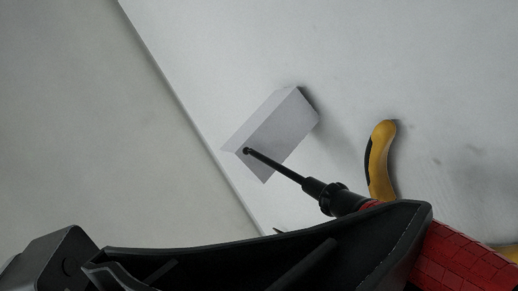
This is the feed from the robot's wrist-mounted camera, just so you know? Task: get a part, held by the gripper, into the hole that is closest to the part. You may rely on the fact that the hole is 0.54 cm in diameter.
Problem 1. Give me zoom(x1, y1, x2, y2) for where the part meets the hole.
zoom(220, 110, 320, 210)
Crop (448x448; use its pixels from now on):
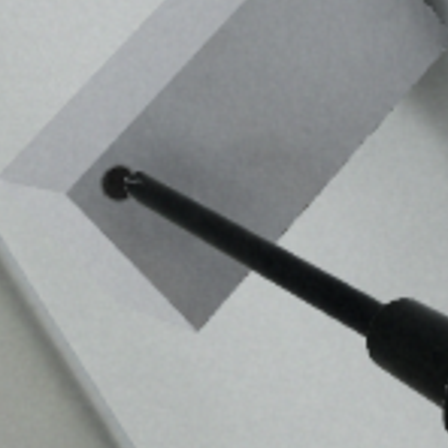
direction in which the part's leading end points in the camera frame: [-0.46, -0.24, 0.86]
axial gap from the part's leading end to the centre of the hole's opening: 10.3 mm

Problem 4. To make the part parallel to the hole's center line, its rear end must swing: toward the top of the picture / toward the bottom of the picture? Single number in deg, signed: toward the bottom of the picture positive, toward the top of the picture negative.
-10

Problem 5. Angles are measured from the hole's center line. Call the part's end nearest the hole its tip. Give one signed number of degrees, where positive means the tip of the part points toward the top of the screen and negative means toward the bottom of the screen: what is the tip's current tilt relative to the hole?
10
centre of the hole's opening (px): (118, 183)
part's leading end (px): (127, 179)
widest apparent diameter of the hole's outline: 34 px
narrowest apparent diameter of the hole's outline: 31 px
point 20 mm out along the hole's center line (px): (171, 193)
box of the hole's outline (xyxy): [103, 166, 134, 200]
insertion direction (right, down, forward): [-0.42, -0.06, 0.91]

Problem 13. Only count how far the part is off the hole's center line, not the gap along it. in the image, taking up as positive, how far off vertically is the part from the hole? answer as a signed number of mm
+0.8 mm

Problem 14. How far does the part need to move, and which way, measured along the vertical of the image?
0.8 mm toward the bottom

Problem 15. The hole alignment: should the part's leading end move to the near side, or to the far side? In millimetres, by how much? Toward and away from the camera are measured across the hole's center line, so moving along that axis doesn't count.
3.1 mm to the far side
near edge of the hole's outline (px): (103, 180)
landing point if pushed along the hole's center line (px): (102, 175)

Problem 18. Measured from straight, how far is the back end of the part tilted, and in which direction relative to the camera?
5°, away from the camera

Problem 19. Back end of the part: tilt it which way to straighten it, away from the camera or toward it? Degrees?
Toward the camera, 5°
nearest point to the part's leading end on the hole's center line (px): (145, 188)
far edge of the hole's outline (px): (134, 186)
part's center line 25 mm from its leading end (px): (206, 224)
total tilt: 11°
